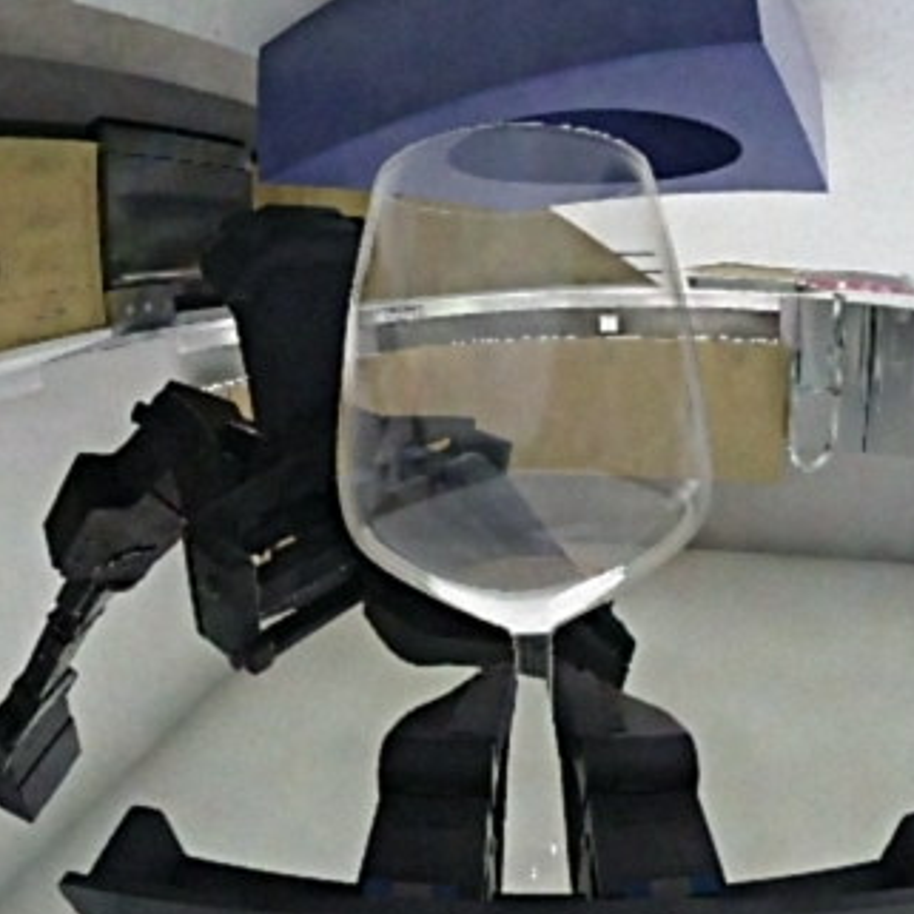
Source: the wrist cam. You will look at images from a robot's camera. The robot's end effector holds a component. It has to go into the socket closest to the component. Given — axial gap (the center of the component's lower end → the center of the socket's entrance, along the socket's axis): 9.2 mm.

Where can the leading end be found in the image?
[512, 175]

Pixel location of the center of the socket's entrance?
[594, 154]

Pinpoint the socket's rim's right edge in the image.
[736, 160]

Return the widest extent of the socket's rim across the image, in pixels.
295

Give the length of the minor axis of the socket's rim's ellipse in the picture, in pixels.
75

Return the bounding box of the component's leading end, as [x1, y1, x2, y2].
[375, 121, 649, 212]

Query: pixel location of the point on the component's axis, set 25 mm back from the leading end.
[516, 274]

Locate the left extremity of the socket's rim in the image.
[449, 164]

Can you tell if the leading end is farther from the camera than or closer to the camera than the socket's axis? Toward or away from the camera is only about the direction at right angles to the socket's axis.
closer

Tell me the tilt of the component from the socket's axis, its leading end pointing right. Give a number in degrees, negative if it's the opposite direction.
0

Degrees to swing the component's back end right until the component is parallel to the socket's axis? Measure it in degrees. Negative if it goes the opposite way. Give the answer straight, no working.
0

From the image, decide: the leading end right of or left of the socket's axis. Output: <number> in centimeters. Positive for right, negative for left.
-2.03

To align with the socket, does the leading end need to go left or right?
right

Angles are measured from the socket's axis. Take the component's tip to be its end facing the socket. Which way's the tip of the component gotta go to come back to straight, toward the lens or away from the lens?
Toward

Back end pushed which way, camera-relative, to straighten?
Away from the camera.
